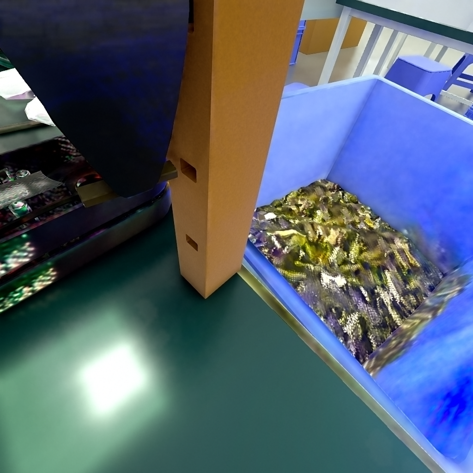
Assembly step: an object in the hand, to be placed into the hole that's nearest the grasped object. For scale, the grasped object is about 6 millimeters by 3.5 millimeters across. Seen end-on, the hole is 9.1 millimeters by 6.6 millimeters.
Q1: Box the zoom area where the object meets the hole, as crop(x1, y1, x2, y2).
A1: crop(90, 90, 250, 250)
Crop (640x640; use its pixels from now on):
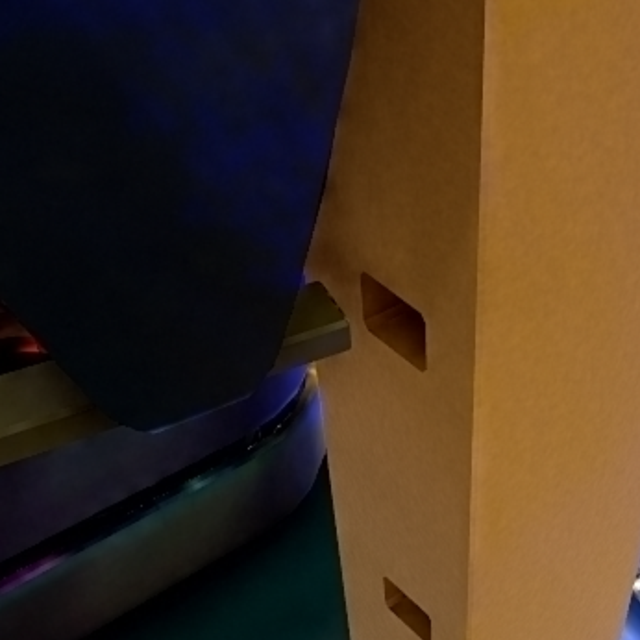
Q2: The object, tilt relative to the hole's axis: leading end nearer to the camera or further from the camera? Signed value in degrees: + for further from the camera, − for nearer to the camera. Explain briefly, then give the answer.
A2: If it were straight, the object would be seen about 63° from end-on
It's seen about 73° from end-on
Its rear end leans 73 - 63 = 10° further from the camera, so its leading end points nearer to the camera
=> -10
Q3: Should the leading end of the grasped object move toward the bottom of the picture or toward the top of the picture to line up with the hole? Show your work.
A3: Leading end at x=336, y=314, hole at x=393, y=322
Gap along the axis ≈ 5.6 mm
Pushed straight in, it lands at x=387, y=290
Its miss has a component of 31.0 px toward the top of the picture
Scale that way ≈ 11.73 px/mm
Offset = 31.0 / 11.73 = 2.6 mm
=> Down
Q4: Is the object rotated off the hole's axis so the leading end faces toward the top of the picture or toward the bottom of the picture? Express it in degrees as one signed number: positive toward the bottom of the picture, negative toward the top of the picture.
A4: 7
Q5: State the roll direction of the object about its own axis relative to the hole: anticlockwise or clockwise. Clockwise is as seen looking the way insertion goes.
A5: Clockwise
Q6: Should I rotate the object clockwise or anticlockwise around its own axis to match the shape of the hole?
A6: Anticlockwise
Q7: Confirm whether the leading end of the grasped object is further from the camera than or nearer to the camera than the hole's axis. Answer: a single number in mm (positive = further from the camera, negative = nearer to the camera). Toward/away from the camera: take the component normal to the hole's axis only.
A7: -1.6
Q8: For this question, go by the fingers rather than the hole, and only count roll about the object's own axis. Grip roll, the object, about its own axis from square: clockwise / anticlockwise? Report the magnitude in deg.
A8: 17° clockwise
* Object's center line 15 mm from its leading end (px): x=163, y=368
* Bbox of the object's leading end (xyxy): [319, 276, 354, 351]
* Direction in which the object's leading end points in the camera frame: [0.82, -0.40, 0.41]
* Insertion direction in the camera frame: [0.69, -0.52, 0.51]
